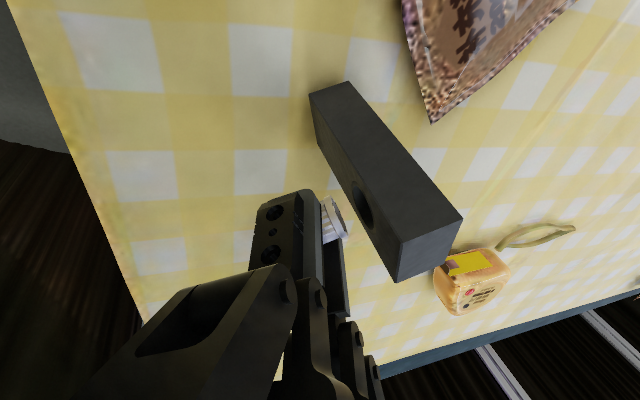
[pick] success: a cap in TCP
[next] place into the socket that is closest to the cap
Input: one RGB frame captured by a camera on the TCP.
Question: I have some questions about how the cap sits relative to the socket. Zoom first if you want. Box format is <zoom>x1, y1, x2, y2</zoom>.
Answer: <zoom>310, 150, 410, 250</zoom>
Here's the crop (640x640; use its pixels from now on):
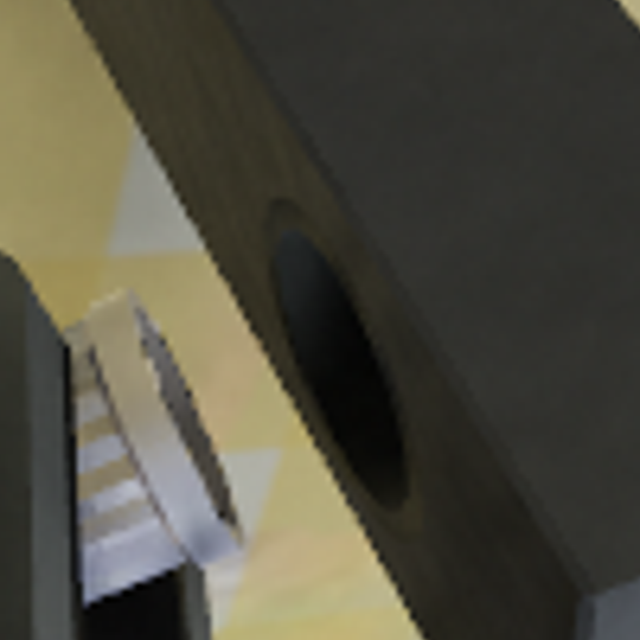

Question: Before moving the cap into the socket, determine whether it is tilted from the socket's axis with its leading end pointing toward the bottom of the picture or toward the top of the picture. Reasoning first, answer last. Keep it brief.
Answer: Leading end at [187, 417]
10 mm back along its center line: [36, 484]
If it were straight, that would be at [30, 477]
The difference has a component of 8.2 px toward the bottom of the picture
At about 16.78 px/mm, that's 8.2 / 16.78 = 0.5 mm
Its tail end leans asin(0.5 / 10) = 3° that way, so its leading end points toward the top of the picture
=> up

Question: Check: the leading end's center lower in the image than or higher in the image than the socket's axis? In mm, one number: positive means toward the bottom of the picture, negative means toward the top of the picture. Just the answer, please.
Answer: -0.6

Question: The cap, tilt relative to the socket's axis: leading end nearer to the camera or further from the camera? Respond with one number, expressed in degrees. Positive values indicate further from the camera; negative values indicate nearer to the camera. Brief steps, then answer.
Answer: If it were straight, the cap would be seen about 81° from end-on
It's seen about 96° from end-on
Its tail end leans 96 - 81 = 15° further from the camera, so its leading end points nearer to the camera
=> -15

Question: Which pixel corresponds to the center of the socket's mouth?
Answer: [339, 370]

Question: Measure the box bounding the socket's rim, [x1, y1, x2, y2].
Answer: [278, 227, 407, 511]

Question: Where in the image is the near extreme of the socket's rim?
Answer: [376, 356]

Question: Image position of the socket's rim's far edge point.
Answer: [308, 381]

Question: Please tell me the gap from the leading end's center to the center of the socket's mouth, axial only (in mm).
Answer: 9.3 mm

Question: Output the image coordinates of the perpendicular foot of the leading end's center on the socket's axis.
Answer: [195, 425]

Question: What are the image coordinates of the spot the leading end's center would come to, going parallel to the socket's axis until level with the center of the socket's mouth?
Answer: [329, 363]
